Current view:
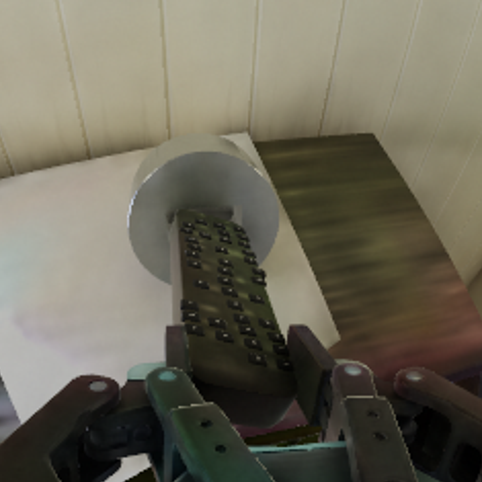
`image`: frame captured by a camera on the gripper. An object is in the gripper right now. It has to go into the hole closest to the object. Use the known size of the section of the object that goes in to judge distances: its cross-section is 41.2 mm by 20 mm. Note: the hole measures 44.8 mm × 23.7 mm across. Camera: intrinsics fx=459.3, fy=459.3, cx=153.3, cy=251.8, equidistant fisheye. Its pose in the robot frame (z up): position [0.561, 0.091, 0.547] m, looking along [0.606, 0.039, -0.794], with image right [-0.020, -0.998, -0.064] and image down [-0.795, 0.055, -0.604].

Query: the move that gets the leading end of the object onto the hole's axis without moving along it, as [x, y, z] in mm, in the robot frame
[0.0, 0.0, -0.1]

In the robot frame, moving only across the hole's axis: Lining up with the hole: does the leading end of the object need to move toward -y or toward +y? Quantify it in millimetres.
0.0 mm

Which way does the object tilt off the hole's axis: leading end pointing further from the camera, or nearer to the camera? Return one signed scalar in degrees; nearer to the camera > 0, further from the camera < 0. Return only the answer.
-1

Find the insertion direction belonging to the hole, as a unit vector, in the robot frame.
[0.91, 0.02, -0.42]

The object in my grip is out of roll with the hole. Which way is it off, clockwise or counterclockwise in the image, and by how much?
Clockwise, by 19°.

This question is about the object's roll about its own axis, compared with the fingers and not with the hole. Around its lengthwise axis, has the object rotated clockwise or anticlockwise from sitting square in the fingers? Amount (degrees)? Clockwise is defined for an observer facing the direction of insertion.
clockwise, 14°
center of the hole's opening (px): (204, 226)
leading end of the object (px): (205, 227)
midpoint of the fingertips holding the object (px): (234, 347)
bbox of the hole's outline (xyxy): [166, 206, 241, 245]
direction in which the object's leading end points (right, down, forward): [0.02, -0.46, 0.89]
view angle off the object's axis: 25°

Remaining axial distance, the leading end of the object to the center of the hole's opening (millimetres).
Unclear from this far: roughly 0 to 23 mm. A closer look would help.
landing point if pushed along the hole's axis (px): (204, 226)
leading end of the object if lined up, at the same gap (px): (205, 228)
